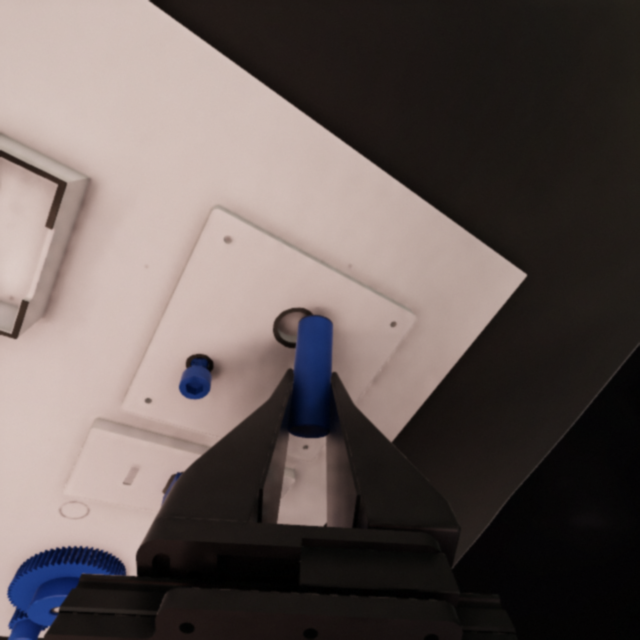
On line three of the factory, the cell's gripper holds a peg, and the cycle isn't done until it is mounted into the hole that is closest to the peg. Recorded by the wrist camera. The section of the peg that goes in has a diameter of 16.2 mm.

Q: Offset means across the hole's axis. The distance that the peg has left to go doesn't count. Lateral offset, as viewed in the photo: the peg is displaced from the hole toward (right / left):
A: Right
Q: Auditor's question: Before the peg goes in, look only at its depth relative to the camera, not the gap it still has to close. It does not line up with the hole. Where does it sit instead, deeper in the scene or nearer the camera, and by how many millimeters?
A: Nearer the camera, 2 mm
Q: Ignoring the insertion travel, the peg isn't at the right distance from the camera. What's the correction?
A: Move it farther from the camera.
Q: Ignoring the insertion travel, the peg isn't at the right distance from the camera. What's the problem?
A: It's too close to the camera.
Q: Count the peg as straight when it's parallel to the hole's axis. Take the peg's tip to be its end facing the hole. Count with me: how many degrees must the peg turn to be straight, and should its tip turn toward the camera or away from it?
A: 25 degrees, away from the camera.
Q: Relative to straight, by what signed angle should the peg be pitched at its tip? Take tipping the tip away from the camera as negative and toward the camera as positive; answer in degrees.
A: -25°
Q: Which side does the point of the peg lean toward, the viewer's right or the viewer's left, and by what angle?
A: The viewer's right, 19°
